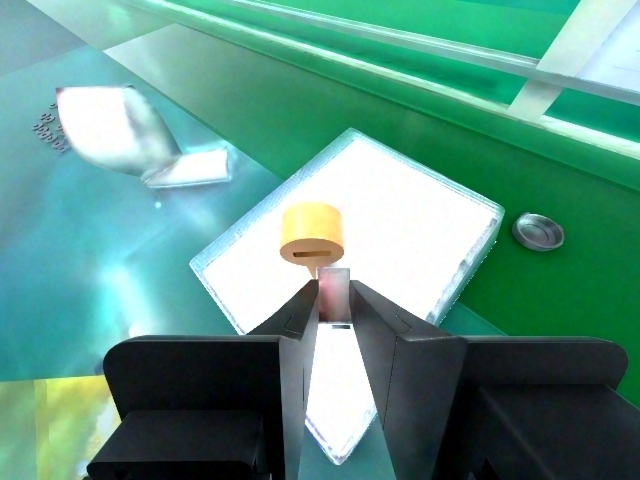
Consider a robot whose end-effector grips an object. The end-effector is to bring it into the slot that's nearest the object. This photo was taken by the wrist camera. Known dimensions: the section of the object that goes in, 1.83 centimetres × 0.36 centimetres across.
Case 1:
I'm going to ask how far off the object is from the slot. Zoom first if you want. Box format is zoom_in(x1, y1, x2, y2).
zoom_in(250, 230, 390, 370)
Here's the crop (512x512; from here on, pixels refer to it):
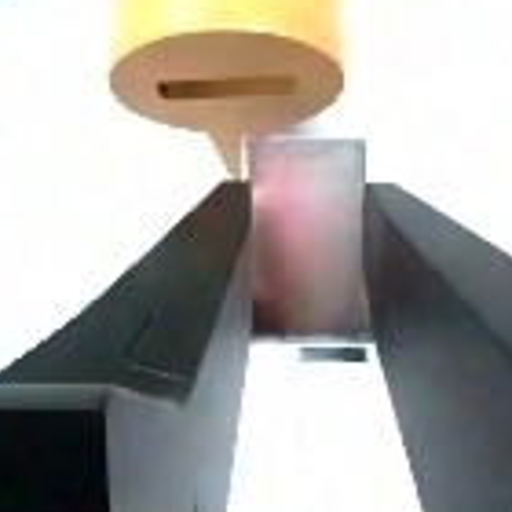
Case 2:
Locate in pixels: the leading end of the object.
(302, 139)
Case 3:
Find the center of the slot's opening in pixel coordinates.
(227, 88)
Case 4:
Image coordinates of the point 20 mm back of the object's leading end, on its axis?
(306, 278)
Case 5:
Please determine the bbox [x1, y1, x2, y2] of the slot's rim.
[156, 75, 297, 100]
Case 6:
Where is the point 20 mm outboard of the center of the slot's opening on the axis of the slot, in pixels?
(226, 219)
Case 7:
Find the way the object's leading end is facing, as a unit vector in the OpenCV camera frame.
[0.00, -0.91, 0.41]
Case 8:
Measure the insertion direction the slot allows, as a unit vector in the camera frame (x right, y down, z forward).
[-0.01, -0.87, 0.49]
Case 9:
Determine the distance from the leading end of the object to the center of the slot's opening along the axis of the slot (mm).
7
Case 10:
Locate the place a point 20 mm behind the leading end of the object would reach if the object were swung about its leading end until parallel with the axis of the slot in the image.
(309, 276)
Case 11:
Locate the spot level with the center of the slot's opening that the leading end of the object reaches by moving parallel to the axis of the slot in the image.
(300, 94)
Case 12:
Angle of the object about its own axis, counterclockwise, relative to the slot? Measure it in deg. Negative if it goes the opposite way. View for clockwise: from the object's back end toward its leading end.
-5
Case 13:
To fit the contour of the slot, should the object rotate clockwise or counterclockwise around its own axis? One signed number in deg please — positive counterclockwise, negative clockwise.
5
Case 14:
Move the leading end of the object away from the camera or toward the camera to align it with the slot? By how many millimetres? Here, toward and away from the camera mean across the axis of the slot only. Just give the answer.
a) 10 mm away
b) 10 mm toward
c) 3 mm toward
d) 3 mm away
c
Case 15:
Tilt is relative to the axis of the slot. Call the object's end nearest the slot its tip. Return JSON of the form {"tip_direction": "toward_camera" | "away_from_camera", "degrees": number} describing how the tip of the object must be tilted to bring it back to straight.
{"tip_direction": "away_from_camera", "degrees": 5}
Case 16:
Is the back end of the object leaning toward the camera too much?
No
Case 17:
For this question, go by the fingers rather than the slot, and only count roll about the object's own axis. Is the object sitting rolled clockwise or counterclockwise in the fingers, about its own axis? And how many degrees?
2 deg counterclockwise
